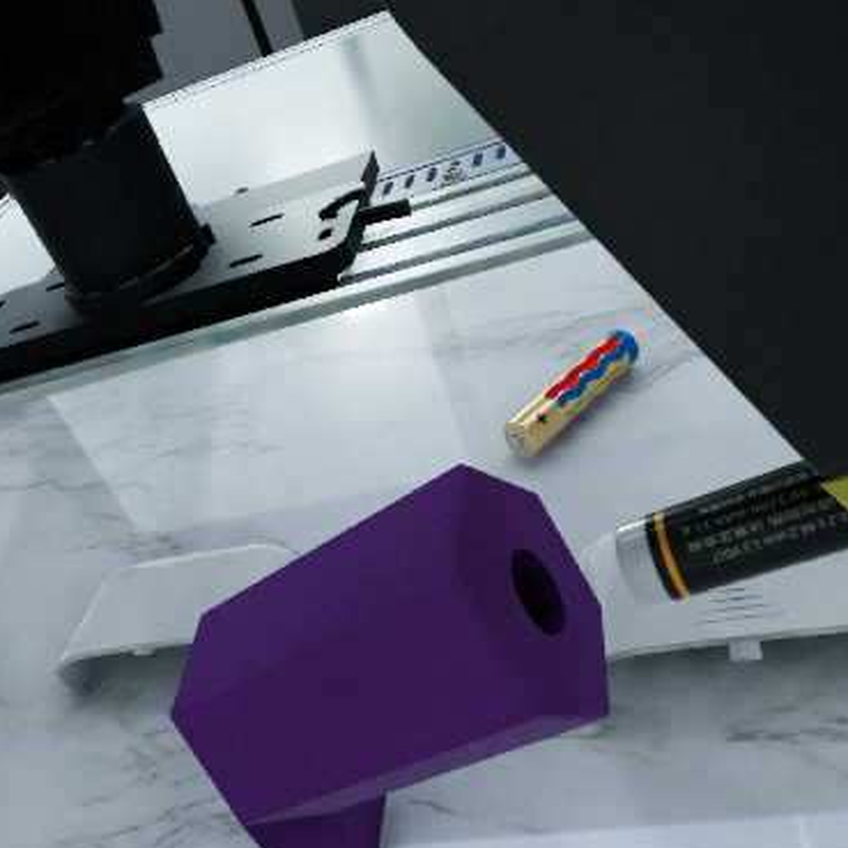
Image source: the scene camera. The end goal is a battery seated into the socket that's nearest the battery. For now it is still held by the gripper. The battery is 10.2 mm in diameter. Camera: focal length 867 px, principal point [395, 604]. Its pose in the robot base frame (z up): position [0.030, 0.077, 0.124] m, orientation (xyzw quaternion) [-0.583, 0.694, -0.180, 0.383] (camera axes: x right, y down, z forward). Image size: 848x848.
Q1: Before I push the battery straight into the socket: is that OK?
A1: Not yet. Swing the battery's rear end 6° up in the image and 5° toward the camera, pivoting on its leading end. Shift the battery 2 mm up in the image and 1 mm toward the camera. Then push it straight in.
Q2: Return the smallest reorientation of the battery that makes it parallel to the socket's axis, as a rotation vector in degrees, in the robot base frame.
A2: [-8, 1, 0]
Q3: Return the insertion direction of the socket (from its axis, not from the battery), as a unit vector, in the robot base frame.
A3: [0.17, 0.91, -0.37]
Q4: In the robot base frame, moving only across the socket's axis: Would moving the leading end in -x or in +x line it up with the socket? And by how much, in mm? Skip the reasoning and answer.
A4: +x, 1 mm
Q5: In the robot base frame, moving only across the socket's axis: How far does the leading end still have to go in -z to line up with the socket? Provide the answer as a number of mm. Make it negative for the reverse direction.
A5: -2
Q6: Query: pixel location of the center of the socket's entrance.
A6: [538, 592]
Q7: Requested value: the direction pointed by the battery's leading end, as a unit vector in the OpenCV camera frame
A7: [-0.83, 0.29, 0.47]
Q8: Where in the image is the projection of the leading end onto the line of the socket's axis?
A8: [619, 555]
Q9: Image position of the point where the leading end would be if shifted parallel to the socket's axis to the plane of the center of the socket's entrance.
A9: [546, 605]
